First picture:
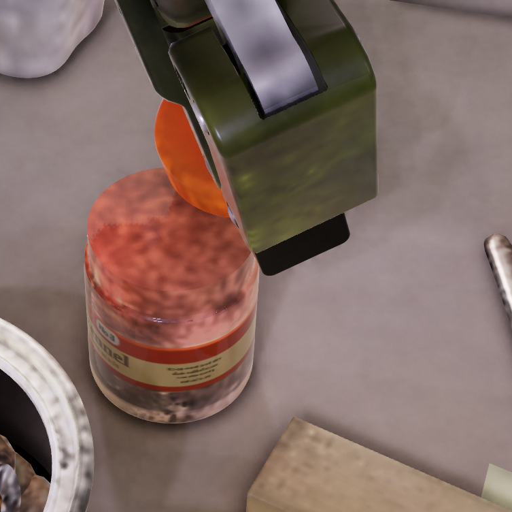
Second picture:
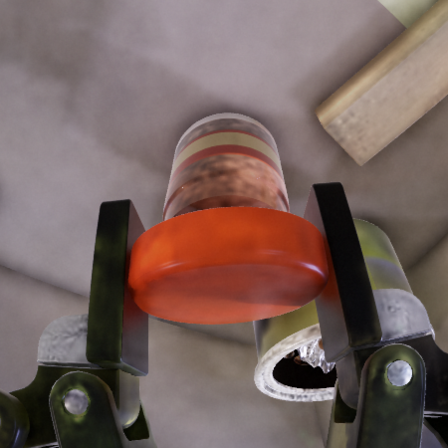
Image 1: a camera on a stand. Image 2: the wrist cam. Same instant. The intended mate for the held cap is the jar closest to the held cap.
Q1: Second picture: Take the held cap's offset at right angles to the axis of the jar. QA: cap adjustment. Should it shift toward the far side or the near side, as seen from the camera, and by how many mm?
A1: Far side, 19.9 mm

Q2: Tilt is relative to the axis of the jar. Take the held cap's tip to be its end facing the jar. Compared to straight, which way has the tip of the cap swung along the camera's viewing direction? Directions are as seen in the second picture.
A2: Toward the camera

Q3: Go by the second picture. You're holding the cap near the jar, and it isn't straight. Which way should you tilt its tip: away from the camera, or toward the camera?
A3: away
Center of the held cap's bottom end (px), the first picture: [256, 141]
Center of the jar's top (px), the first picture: [172, 226]
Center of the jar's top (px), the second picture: [226, 245]
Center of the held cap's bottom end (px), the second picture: [227, 257]
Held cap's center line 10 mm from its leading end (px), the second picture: [230, 299]
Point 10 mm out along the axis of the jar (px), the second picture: [227, 271]
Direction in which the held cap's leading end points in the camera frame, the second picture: [-0.04, -0.81, 0.59]
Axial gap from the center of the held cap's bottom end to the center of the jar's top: 0.0221 m
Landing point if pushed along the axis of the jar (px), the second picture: [224, 195]
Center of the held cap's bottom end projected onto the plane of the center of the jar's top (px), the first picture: [252, 209]

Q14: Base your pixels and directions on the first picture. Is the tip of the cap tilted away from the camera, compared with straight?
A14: Yes

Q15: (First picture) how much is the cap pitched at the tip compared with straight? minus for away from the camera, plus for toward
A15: -7°

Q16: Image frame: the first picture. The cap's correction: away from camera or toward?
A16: Toward the camera.

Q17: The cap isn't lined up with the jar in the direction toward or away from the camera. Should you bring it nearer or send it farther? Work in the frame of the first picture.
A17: Nearer
